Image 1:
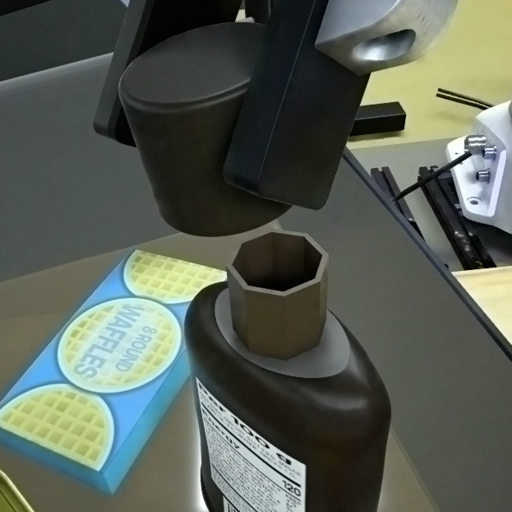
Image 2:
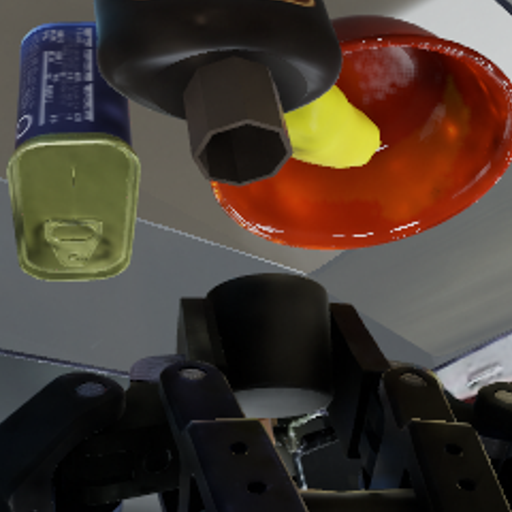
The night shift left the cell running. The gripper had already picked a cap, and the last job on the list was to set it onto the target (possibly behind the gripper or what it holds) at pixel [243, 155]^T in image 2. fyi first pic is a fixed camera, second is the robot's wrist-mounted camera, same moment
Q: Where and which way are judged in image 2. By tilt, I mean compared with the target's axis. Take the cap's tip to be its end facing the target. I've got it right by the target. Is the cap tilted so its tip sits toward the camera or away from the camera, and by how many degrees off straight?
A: Tip toward the camera, 5°

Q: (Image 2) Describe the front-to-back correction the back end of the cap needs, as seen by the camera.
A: Leaning toward the camera

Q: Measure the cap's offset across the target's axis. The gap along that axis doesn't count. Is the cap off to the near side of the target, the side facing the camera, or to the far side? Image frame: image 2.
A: far

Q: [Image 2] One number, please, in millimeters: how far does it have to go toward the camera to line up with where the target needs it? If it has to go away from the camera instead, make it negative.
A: +16 mm

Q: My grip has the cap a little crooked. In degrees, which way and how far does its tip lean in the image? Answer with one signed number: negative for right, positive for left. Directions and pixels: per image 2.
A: -7°

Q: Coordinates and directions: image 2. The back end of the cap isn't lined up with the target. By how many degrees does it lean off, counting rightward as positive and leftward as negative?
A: -7°

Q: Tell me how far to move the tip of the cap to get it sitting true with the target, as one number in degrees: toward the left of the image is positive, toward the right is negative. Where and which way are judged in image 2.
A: 7°
